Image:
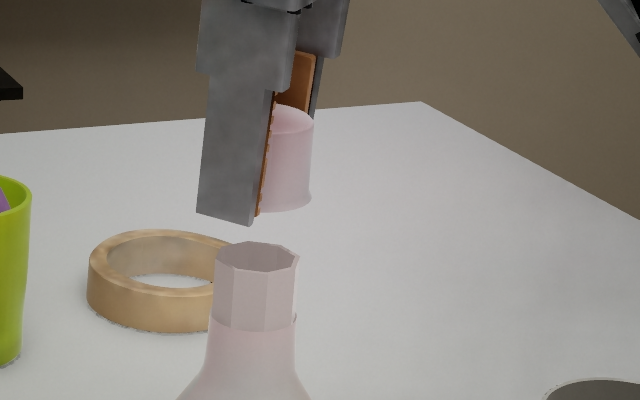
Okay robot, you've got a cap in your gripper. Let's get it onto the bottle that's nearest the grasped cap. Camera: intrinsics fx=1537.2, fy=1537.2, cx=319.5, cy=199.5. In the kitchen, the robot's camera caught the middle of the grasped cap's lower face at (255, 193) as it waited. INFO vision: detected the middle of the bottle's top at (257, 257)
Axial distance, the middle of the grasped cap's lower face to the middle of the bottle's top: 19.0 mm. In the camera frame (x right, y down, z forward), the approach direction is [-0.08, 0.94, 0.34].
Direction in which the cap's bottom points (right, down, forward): [-0.08, 0.94, 0.33]
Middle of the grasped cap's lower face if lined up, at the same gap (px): (262, 194)
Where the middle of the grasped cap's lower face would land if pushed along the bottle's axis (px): (250, 256)
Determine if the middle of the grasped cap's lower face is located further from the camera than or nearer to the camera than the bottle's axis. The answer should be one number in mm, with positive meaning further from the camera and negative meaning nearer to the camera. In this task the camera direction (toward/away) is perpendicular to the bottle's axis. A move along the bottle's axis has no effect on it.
0.5
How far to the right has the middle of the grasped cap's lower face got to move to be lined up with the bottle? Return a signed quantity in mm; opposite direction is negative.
2.0
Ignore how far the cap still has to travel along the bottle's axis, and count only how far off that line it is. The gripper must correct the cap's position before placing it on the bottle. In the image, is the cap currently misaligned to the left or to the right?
To the left
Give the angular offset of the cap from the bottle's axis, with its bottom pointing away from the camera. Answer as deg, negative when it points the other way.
-1
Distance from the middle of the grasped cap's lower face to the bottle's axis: 2.0 mm
